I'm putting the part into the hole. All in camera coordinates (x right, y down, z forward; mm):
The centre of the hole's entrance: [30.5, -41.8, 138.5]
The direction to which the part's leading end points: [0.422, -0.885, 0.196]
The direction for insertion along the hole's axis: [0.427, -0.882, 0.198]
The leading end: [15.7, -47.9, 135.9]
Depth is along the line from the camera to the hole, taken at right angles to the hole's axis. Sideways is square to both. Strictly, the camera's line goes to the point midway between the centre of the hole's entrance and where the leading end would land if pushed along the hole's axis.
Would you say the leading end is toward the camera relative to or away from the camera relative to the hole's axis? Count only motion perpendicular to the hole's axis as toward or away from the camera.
toward

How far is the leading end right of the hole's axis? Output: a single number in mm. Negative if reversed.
-16.0

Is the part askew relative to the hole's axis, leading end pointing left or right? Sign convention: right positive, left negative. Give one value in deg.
0
